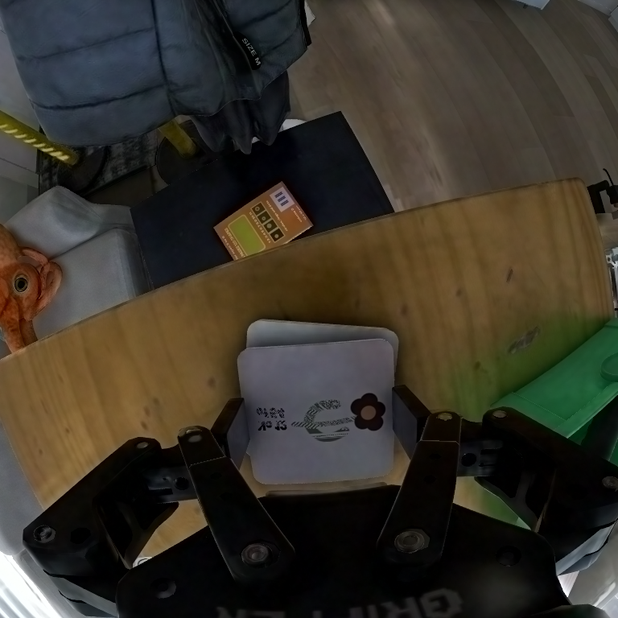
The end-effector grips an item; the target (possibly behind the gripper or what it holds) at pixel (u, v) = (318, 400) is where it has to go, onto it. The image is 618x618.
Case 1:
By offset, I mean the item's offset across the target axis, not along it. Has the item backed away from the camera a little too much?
Yes
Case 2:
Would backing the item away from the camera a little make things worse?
Yes
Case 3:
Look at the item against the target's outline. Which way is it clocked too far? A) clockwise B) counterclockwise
B
